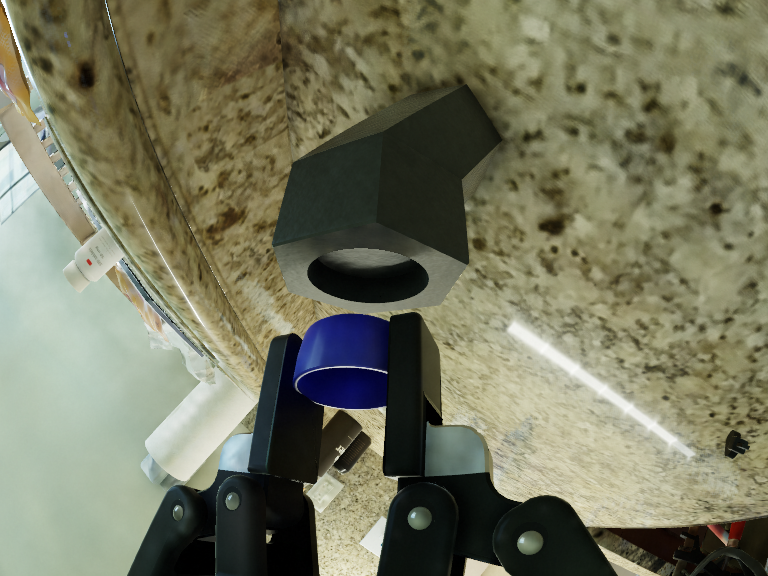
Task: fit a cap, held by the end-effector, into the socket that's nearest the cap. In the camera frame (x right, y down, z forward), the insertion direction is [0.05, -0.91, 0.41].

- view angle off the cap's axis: 61°
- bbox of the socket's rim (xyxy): [307, 248, 428, 303]
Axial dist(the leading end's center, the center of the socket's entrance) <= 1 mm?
no
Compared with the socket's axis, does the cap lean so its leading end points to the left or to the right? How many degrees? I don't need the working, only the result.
0°
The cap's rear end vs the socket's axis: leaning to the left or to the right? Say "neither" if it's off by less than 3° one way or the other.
neither
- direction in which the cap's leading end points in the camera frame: [0.02, -0.79, 0.62]
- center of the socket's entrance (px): [367, 280]
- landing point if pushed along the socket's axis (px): [360, 280]
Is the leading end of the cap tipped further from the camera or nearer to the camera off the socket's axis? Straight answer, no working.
further
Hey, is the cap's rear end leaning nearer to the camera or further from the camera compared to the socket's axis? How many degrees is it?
nearer, 14°
